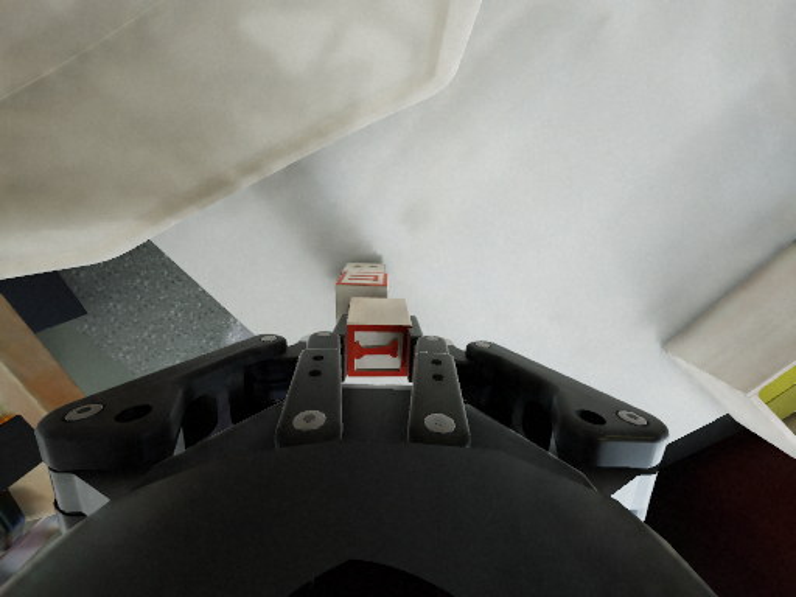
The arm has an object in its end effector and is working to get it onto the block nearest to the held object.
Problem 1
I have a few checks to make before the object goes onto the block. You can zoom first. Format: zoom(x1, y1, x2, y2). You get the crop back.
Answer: zoom(310, 240, 470, 400)
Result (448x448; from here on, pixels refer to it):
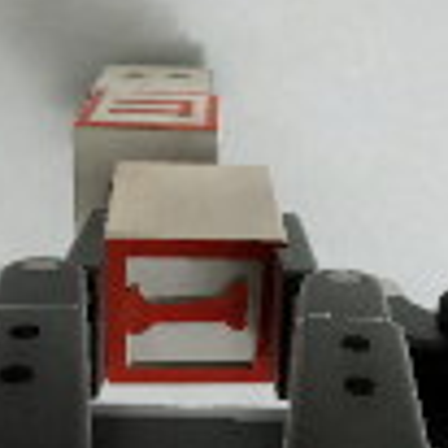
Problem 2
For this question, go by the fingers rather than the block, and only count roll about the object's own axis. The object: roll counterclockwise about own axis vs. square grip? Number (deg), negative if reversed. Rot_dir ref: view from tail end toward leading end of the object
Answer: 0
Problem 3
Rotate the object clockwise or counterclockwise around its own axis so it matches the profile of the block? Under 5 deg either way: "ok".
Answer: ok
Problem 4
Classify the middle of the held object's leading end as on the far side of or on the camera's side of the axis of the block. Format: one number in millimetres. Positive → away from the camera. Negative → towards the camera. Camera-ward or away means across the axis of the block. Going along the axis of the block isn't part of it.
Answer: +3.3
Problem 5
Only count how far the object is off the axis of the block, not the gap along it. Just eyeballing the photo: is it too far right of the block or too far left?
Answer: It's too far right.
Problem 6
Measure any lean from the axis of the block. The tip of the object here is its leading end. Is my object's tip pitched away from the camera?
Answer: No.
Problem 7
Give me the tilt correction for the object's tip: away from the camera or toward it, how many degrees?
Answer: Away from the camera, 5°
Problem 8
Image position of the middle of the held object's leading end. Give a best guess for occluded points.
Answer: x=191, y=228
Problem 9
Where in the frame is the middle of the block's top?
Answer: x=145, y=195
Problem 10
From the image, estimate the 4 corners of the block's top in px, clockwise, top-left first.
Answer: x=70, y=122, x=220, y=128, x=215, y=263, x=73, y=258
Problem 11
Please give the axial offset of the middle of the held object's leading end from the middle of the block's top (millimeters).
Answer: 5.1 mm
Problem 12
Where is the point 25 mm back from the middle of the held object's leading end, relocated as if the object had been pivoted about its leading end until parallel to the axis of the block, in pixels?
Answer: x=185, y=287
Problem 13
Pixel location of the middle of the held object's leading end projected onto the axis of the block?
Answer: x=142, y=204
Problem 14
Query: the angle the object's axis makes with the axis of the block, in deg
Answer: 6 deg
